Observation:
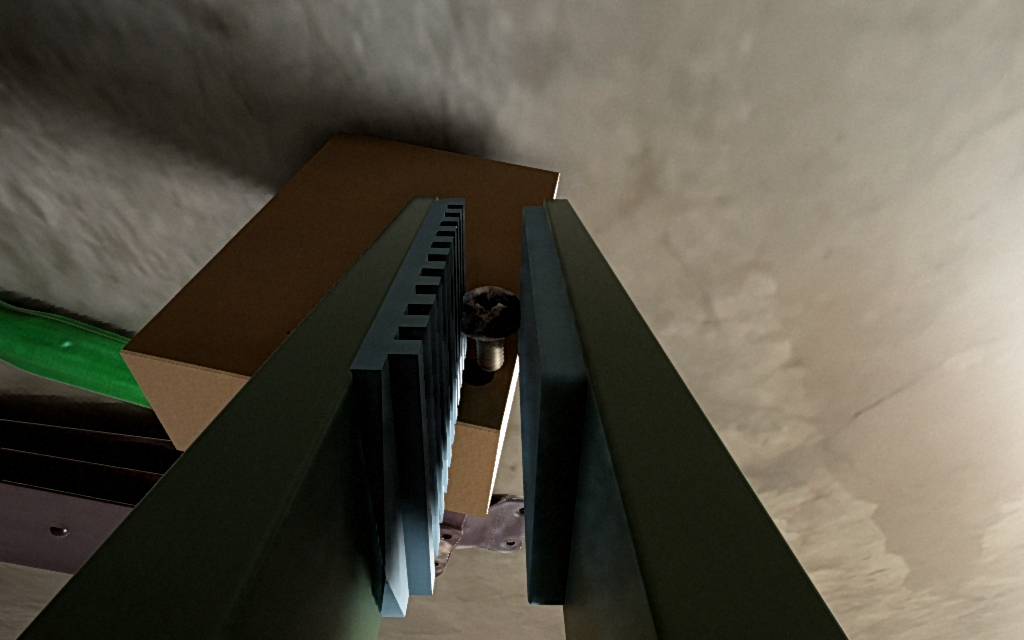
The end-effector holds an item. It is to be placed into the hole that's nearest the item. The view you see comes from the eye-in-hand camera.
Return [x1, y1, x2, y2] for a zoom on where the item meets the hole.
[420, 270, 570, 420]
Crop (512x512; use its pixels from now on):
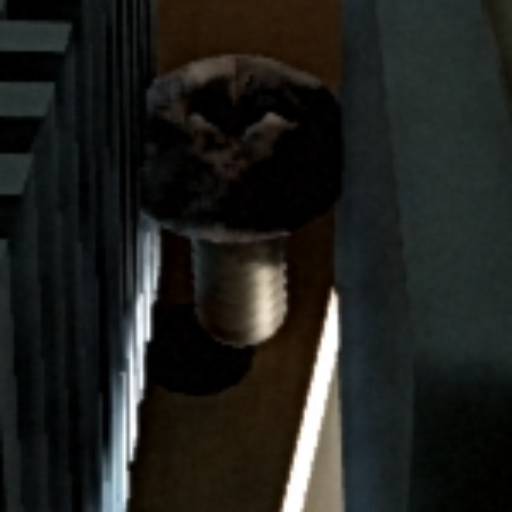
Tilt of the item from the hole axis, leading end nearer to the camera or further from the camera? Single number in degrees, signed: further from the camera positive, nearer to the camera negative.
+2
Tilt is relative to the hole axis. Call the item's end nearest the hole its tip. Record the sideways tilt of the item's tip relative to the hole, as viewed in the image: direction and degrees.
Right, 6°
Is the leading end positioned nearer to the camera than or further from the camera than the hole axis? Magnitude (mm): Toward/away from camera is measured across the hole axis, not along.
0.8 mm further
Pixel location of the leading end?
(241, 315)
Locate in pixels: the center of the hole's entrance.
(194, 348)
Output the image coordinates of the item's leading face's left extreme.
(196, 313)
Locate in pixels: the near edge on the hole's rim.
(188, 395)
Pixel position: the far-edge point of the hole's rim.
(200, 303)
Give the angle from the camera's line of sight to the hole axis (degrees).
40
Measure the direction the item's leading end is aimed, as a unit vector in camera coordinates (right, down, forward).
[-0.01, 0.70, 0.71]
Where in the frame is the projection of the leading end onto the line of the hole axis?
(196, 323)
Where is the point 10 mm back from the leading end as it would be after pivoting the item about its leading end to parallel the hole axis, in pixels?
(260, 161)
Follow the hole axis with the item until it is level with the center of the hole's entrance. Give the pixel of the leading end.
(237, 339)
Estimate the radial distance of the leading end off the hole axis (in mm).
2.2
